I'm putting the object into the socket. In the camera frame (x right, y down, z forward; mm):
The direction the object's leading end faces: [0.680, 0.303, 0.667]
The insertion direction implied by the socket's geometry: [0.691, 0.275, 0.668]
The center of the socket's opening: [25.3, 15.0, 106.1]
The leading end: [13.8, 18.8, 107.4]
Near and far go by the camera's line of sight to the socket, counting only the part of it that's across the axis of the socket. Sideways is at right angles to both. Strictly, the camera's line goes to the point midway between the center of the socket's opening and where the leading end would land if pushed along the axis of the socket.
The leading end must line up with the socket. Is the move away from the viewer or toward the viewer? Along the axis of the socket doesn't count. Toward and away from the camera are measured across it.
toward
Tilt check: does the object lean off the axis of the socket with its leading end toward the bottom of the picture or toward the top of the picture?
down
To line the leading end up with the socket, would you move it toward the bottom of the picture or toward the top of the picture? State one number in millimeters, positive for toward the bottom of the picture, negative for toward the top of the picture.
-6.8
